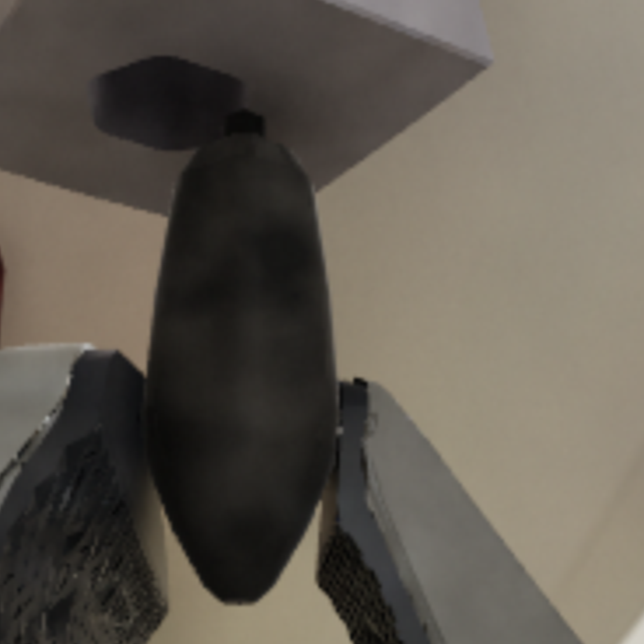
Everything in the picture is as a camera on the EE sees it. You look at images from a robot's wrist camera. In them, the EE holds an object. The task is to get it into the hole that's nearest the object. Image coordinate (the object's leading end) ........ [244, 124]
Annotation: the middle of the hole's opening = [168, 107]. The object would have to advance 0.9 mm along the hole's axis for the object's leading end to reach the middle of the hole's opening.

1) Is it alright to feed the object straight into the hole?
No. Tilt the object's back end 10° away from the camera, pivoting on its leading end. Shift the object 9.4 mm left and 2.1 mm towards the camera. Then guide it straight in.

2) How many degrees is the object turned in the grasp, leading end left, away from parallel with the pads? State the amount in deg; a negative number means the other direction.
1

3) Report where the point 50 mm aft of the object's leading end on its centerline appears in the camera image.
[239, 529]

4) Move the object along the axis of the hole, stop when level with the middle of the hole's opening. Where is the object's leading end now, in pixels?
[244, 118]
